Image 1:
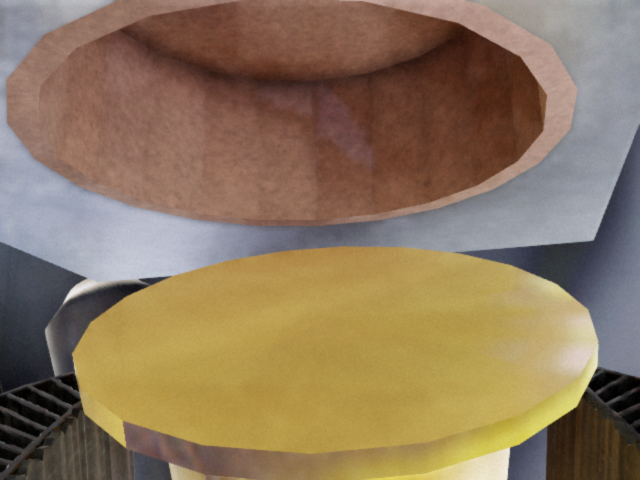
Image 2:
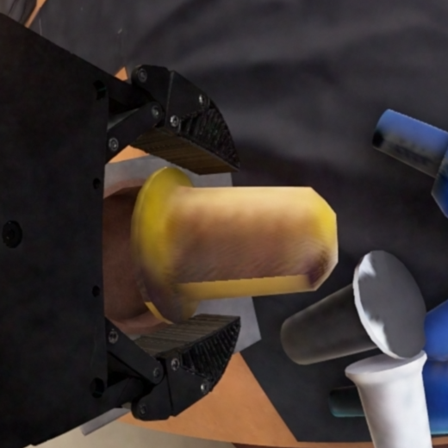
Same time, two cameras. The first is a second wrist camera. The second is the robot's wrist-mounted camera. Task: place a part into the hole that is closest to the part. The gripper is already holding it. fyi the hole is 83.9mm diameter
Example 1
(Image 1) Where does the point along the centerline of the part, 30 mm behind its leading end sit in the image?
(340, 472)
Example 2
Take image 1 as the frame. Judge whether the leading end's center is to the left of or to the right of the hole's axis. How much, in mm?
Right, 5.9 mm
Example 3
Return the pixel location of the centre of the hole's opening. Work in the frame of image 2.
(143, 256)
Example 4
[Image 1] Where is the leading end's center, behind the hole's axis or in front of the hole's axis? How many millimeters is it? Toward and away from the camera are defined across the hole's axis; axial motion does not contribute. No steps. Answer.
Behind, 4.5 mm
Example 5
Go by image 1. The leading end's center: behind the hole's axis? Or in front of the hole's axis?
Behind
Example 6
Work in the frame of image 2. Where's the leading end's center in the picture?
(172, 245)
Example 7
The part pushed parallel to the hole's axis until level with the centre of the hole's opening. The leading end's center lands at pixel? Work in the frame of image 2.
(150, 247)
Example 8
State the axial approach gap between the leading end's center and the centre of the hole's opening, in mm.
29.6 mm
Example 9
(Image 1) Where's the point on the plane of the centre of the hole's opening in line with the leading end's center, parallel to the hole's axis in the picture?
(328, 154)
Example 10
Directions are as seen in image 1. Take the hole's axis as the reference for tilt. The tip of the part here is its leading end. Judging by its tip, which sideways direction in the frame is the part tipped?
Left
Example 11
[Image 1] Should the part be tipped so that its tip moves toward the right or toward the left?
Its tip should move toward the right.
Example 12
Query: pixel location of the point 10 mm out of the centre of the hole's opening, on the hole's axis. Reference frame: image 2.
(150, 256)
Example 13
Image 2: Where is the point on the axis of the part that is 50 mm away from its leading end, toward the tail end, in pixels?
(258, 241)
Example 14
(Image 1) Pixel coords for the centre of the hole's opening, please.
(294, 144)
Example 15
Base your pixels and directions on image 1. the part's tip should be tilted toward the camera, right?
no
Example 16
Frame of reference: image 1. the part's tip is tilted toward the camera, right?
yes
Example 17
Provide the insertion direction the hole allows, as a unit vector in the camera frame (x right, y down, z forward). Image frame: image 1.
[-0.02, -0.96, 0.29]
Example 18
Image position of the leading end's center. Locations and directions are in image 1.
(332, 316)
